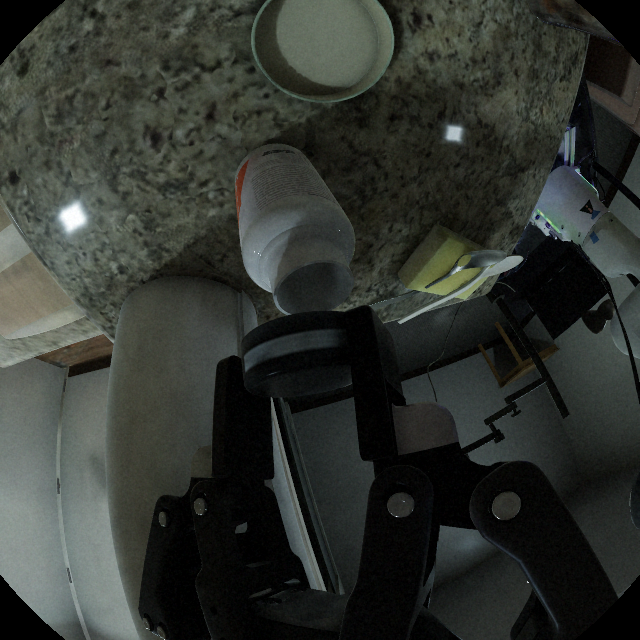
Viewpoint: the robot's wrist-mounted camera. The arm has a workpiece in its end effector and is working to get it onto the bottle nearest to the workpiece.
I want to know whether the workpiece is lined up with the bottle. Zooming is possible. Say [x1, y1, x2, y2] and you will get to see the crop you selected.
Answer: [160, 220, 400, 460]
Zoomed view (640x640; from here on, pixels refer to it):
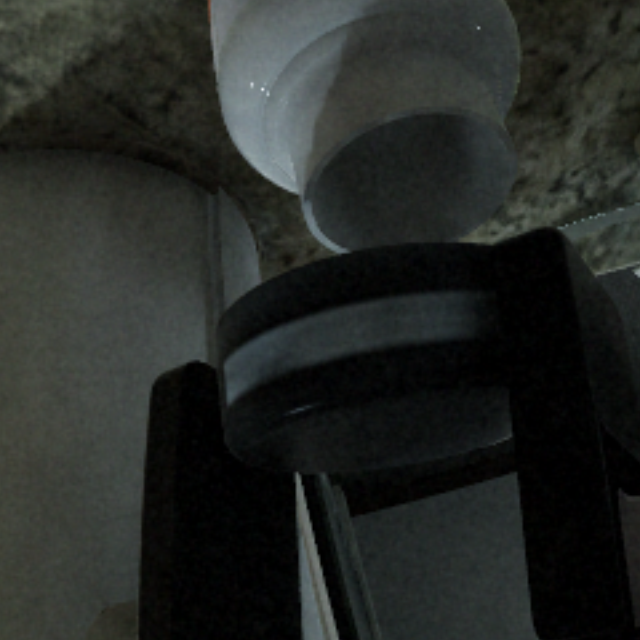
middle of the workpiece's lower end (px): (384, 320)
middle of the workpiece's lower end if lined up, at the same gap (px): (459, 321)
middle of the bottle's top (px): (412, 190)
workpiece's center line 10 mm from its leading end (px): (399, 401)
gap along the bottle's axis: 22.6 mm

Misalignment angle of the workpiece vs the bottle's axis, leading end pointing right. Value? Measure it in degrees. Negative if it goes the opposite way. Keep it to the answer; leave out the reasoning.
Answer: 7
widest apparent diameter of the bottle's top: 223 px
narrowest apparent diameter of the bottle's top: 143 px

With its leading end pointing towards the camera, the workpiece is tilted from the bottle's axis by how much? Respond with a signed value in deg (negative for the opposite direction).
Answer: 10
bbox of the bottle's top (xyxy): [303, 107, 517, 261]
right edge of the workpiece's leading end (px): (551, 285)

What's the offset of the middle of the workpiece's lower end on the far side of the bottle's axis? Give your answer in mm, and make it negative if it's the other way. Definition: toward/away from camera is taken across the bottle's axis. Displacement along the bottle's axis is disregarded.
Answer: -5.9
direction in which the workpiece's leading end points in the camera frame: [-0.18, -0.89, 0.41]
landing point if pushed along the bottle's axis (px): (345, 183)
